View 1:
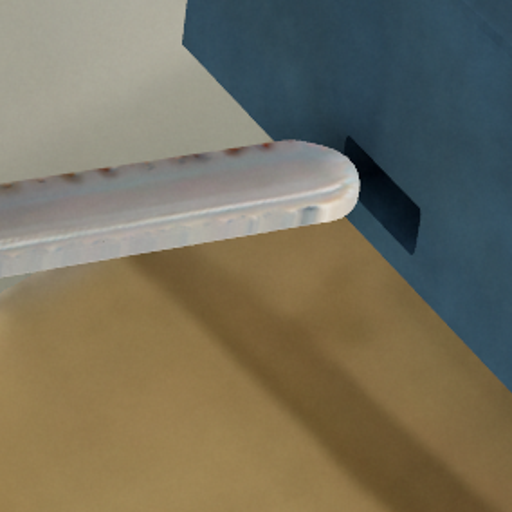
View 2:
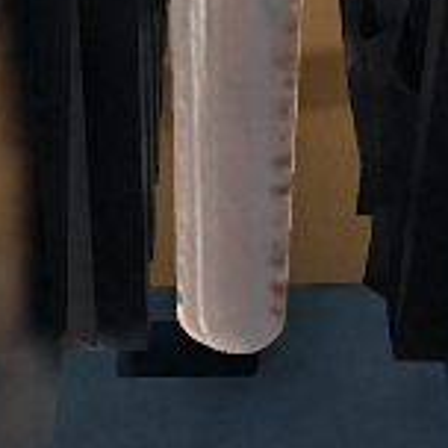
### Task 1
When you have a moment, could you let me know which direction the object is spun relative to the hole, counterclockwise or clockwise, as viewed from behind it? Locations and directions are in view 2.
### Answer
Clockwise
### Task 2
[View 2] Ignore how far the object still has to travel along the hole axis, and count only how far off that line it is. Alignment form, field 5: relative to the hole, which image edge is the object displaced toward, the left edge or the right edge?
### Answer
Right edge
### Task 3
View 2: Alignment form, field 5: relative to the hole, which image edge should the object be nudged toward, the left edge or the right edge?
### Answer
Left edge
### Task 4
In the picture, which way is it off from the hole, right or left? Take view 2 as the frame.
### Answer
right
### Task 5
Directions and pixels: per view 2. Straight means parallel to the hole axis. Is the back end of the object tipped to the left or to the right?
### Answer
right
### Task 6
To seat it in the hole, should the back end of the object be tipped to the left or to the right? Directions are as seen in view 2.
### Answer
left
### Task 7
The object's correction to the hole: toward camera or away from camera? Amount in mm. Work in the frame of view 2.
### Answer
Away from camera, 1 mm.
